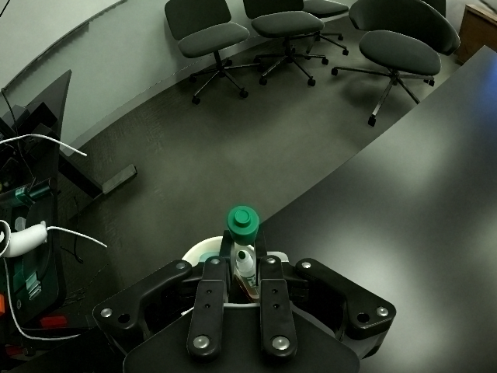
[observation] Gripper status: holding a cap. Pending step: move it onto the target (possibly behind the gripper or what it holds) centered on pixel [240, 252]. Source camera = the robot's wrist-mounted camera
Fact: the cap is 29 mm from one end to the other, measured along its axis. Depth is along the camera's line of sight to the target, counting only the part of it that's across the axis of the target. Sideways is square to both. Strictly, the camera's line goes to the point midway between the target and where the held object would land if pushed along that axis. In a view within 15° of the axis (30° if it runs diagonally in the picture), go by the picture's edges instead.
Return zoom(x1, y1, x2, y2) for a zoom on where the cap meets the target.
zoom(190, 200, 290, 300)
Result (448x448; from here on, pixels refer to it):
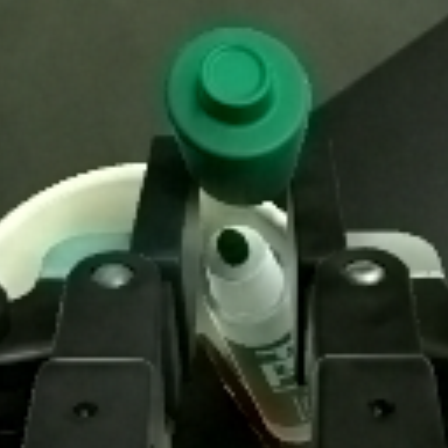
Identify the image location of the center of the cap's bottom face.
(240, 155)
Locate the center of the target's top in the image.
(228, 237)
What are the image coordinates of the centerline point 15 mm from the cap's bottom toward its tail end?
(237, 113)
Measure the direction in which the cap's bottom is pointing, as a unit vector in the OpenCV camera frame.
[0.01, 0.56, 0.83]
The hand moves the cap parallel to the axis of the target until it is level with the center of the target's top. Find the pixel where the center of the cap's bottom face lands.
(272, 212)
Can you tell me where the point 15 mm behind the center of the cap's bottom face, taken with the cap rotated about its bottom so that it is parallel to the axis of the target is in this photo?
(218, 115)
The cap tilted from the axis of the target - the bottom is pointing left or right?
Left
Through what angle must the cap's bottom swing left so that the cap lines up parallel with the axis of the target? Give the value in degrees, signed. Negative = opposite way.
-9
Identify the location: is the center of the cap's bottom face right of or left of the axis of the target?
Right
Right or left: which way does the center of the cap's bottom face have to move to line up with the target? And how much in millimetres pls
9 mm left
